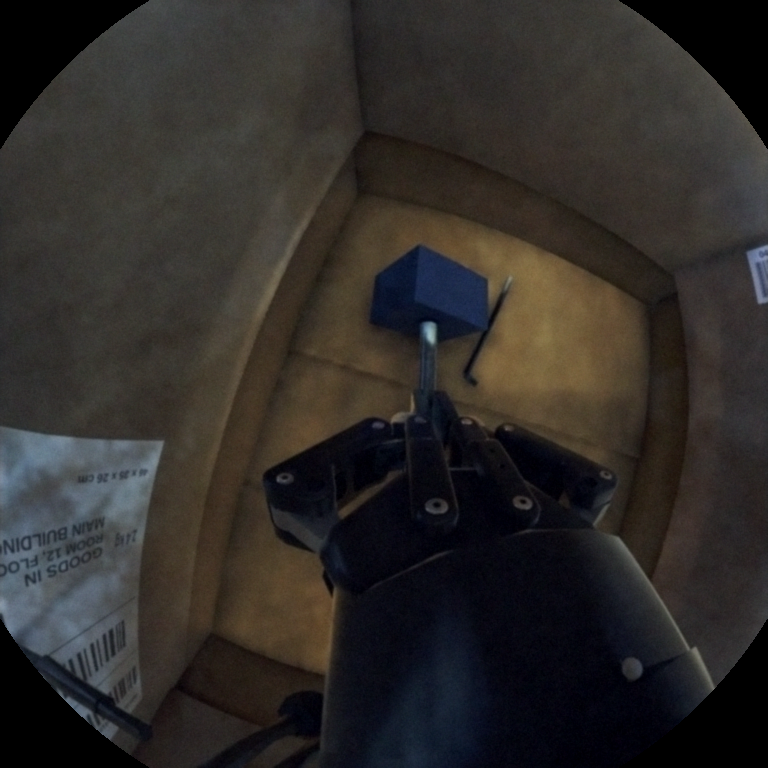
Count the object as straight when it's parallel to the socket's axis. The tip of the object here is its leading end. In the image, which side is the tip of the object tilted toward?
Left
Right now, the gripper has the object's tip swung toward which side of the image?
Left
